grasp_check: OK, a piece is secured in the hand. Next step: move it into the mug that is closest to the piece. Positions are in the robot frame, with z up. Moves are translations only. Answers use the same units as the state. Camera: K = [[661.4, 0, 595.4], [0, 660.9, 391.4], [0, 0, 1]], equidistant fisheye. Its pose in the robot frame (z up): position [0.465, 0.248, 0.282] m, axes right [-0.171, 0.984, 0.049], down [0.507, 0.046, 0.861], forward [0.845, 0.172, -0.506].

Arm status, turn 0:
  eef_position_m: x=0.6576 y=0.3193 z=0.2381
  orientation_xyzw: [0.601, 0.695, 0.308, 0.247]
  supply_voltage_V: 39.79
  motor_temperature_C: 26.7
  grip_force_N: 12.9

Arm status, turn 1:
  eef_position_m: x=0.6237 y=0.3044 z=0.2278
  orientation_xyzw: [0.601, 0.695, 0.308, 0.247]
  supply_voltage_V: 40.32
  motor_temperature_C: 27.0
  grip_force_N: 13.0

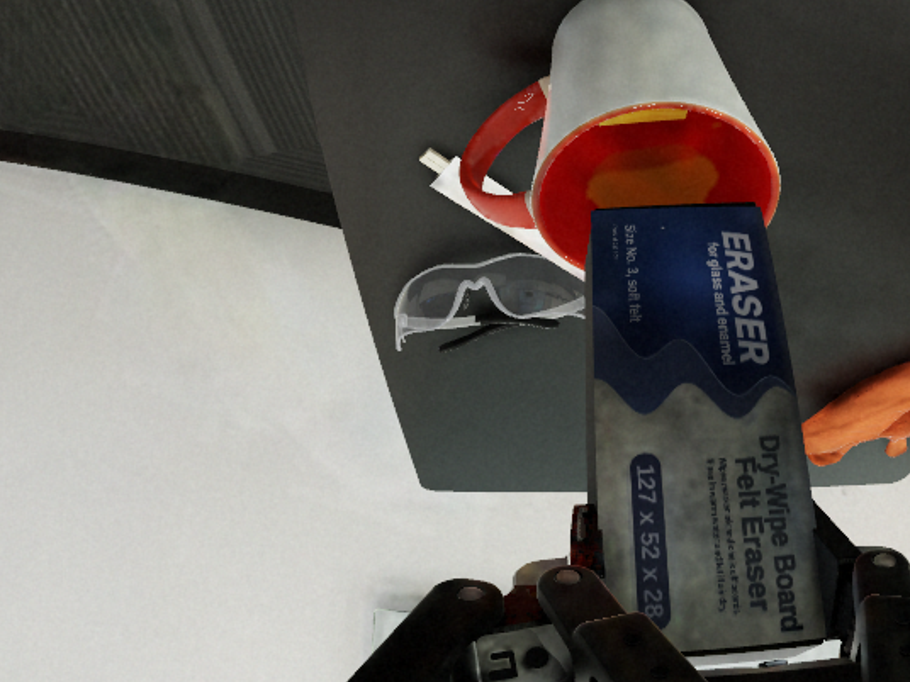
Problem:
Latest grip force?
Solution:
13.0 N
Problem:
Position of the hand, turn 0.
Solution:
x=0.6576 y=0.3193 z=0.2381
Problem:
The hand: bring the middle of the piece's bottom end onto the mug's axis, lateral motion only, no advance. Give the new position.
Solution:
x=0.6353 y=0.3070 z=0.2278
